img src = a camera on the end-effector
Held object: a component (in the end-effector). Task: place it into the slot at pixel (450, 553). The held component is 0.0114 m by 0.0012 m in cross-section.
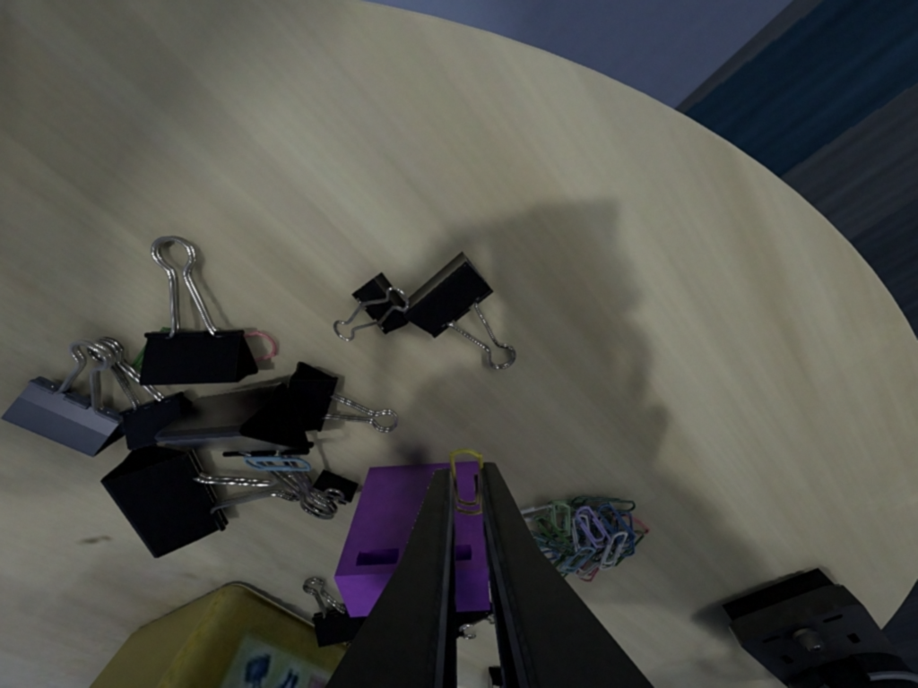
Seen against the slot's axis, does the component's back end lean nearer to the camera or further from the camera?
Nearer
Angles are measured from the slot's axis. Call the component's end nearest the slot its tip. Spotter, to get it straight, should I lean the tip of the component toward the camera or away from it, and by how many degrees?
Toward the camera, 13°
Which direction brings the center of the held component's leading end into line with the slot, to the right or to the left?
Left
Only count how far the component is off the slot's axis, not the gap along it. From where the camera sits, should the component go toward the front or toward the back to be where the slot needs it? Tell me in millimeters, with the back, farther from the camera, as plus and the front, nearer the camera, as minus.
-5.6 mm
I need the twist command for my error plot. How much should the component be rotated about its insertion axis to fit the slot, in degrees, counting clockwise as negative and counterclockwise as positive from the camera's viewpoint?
9°
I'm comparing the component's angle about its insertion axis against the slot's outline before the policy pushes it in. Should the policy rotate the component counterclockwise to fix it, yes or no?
Yes.
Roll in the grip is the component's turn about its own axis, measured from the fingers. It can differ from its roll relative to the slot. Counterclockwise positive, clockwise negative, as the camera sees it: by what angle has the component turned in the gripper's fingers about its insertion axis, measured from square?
-10°
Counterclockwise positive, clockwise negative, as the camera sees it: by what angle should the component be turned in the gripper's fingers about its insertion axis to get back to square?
10°
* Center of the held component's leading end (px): (468, 513)
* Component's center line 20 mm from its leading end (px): (466, 486)
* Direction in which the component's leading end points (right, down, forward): [0.06, 0.79, 0.62]
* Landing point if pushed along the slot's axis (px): (470, 534)
